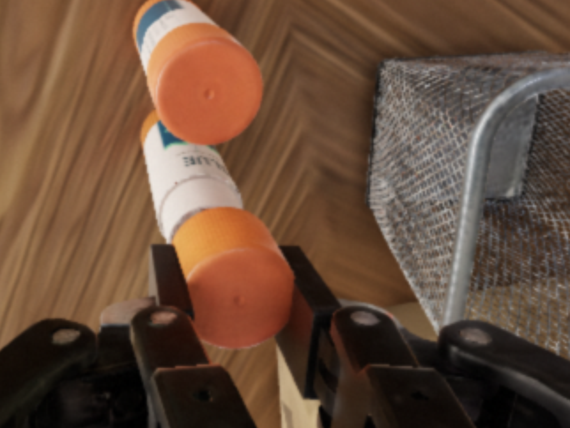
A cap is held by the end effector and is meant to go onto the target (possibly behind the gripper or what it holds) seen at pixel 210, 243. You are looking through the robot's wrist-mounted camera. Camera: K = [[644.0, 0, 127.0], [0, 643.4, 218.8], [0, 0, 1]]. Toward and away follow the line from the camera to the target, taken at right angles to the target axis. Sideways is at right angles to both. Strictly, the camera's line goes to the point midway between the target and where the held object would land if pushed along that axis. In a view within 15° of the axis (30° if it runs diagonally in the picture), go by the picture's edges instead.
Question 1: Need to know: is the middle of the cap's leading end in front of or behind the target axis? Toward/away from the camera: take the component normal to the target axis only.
in front
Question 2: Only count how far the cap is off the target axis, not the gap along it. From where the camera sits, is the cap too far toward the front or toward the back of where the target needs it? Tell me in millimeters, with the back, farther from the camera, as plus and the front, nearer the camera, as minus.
-2.4 mm
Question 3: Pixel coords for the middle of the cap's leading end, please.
(221, 255)
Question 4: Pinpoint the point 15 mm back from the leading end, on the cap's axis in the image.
(231, 281)
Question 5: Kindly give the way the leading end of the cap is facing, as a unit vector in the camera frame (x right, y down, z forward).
[-0.03, -0.37, 0.93]
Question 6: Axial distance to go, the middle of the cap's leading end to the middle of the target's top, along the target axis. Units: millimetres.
12.6 mm
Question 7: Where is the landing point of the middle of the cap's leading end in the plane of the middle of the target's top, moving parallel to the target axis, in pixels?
(213, 234)
